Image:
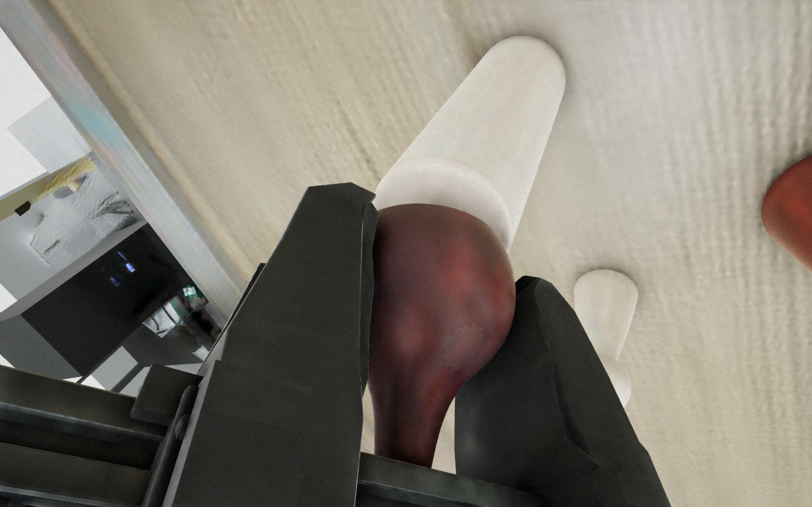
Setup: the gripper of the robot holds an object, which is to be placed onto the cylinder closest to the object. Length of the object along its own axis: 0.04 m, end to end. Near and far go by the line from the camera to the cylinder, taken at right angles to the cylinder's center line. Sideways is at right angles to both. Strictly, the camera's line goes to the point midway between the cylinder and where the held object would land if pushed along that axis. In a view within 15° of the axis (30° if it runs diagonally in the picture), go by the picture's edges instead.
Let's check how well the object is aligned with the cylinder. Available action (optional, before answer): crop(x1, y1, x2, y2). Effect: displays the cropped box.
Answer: crop(170, 77, 600, 507)
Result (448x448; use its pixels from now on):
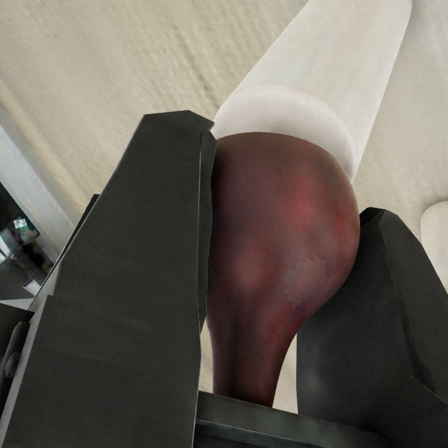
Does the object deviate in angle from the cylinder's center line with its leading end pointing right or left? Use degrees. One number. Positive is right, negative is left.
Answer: -19
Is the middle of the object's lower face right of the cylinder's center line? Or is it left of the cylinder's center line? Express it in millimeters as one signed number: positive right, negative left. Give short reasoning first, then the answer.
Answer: Leading end at (268, 180), cylinder at (278, 158)
Gap along the axis ≈ 7.3 mm
Pushed straight on, it lands at (280, 158)
Its miss has a component of 1.4 px right
Scale that way ≈ 5.26 px/mm
Offset = 1.4 / 5.26 = 0.3 mm
Answer: 0.3
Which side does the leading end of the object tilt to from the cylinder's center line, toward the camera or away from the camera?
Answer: toward
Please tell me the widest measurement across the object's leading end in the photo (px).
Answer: 163 px
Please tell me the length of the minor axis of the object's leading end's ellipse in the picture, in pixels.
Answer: 88 px
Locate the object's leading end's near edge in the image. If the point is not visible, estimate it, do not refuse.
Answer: (301, 135)
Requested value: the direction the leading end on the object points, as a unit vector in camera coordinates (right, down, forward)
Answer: [0.12, -0.84, 0.53]
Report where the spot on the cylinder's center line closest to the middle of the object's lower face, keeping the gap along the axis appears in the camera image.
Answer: (266, 180)
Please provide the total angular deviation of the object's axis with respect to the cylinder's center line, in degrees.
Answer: 24°
